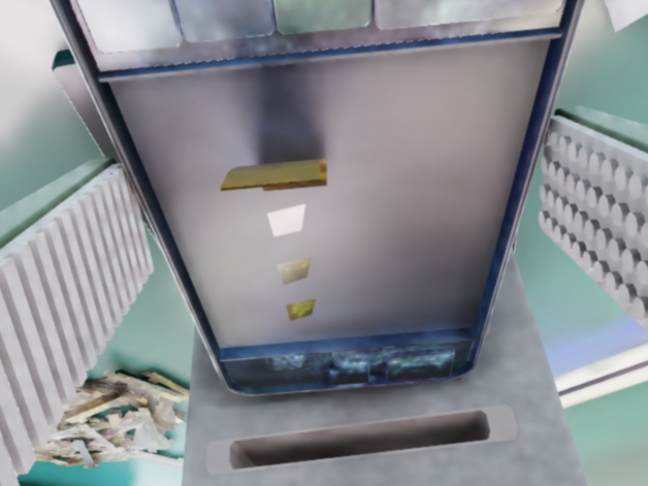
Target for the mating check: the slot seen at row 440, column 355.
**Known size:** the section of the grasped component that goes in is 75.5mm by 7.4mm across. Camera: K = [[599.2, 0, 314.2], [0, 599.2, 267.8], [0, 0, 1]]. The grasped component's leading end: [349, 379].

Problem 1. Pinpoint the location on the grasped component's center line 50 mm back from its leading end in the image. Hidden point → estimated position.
[342, 286]
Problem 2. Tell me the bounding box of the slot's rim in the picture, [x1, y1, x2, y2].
[229, 409, 492, 470]
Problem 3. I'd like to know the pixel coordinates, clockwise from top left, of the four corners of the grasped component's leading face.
[242, 376], [455, 359], [460, 381], [241, 398]
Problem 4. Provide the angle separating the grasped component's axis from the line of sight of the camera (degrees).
26°
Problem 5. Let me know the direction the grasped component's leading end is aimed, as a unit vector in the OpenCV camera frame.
[0.08, 0.59, 0.80]
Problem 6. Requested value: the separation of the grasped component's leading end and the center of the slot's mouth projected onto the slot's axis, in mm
3.7 mm
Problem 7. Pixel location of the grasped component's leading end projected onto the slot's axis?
[353, 435]
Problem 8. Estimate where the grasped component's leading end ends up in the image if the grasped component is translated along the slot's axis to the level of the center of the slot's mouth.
[350, 384]
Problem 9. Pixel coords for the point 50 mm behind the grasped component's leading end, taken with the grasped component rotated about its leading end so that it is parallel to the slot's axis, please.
[317, 288]
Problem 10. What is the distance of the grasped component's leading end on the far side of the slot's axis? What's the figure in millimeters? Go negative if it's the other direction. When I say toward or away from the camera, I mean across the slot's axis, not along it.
17.4
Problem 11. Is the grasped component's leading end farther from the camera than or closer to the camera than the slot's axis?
farther
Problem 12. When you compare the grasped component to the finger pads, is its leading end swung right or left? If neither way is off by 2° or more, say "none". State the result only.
none
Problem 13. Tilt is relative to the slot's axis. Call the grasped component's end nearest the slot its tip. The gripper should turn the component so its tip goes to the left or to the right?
So the tip goes to the right.
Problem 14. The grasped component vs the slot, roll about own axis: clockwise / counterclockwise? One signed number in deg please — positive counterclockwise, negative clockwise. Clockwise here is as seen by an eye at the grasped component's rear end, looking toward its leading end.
0
